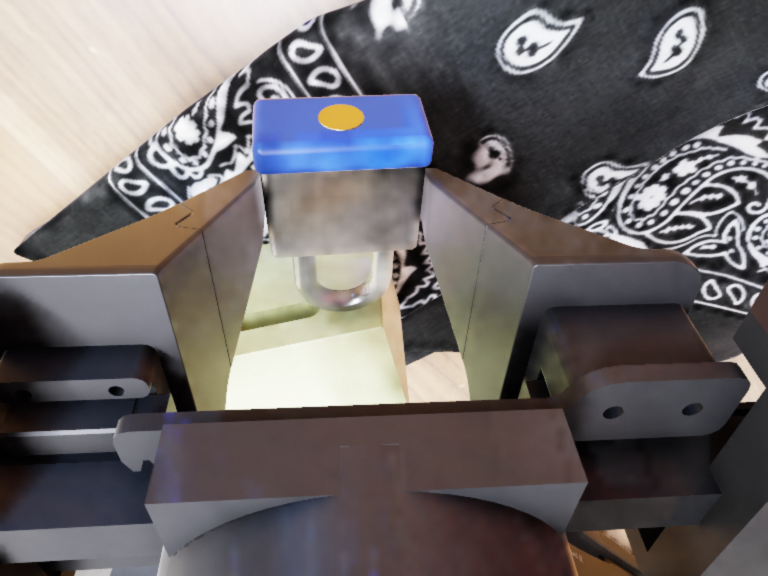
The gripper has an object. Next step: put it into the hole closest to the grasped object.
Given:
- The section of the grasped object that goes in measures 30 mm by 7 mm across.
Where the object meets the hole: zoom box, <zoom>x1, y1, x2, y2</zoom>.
<zoom>110, 30, 520, 440</zoom>
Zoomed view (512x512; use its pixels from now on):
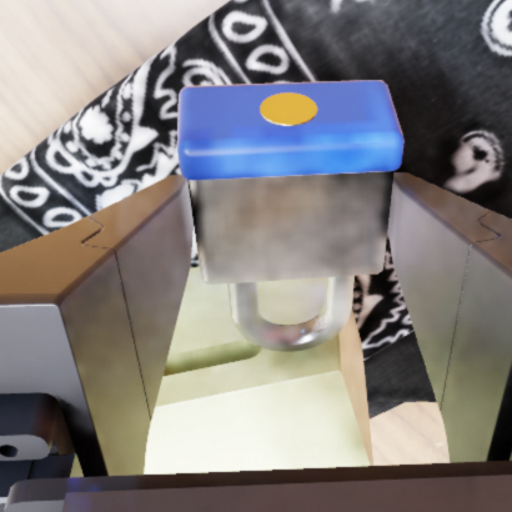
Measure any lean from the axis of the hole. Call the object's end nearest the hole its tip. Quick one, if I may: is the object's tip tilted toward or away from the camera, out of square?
Away
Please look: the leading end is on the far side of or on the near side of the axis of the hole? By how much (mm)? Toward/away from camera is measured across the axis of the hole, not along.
12.9 mm to the near side
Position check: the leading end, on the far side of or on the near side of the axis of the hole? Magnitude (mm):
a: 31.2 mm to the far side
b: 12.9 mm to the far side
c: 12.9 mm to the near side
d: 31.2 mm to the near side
c
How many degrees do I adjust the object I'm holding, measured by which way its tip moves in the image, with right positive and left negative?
10.7°
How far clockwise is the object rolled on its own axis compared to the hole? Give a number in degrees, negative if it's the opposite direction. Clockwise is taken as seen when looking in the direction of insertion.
-3.9
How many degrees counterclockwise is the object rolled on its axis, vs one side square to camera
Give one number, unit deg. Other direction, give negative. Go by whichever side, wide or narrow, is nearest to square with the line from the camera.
4.2
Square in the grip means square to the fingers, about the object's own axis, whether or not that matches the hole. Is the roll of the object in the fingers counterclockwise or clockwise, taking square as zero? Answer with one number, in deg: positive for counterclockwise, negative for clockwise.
3.5
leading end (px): [292, 347]
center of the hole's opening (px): [206, 357]
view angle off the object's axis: 39.9°
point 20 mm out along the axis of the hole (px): [180, 299]
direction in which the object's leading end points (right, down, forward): [-0.04, 0.67, 0.74]
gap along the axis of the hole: 2.2 mm
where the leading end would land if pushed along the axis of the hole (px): [294, 353]
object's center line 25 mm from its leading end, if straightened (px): [264, 268]
